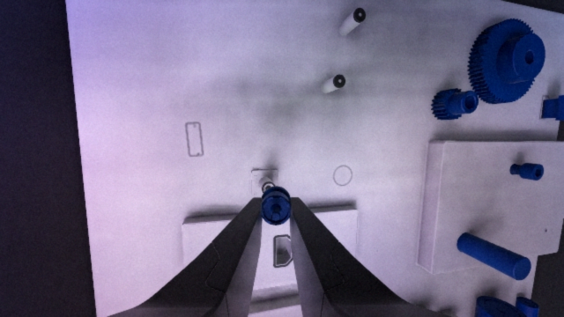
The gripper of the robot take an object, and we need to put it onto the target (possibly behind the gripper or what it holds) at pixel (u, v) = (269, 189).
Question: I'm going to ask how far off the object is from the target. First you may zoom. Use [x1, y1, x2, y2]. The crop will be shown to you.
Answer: [230, 170, 330, 270]
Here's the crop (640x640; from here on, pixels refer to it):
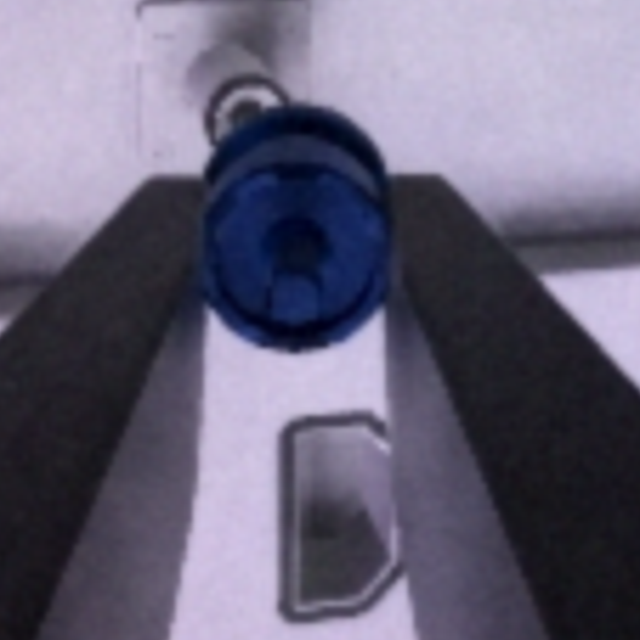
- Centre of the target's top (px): [251, 122]
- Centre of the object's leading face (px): [295, 193]
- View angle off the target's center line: 18°
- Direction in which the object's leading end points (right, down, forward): [-0.03, -0.11, 0.99]
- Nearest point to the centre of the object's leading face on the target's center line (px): [297, 186]
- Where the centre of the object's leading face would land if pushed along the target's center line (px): [250, 127]

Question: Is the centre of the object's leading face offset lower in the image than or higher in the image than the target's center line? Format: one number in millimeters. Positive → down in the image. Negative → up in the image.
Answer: +0.5
